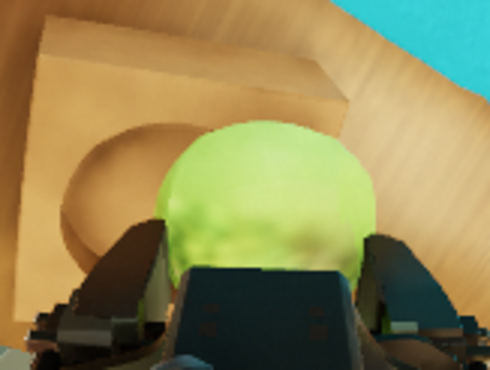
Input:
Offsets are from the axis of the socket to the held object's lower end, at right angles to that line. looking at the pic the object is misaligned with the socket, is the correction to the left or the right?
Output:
to the left

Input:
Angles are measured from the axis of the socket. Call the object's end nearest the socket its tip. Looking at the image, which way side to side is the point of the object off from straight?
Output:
Right

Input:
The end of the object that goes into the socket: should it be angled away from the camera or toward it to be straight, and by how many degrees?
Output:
Toward the camera, 3°
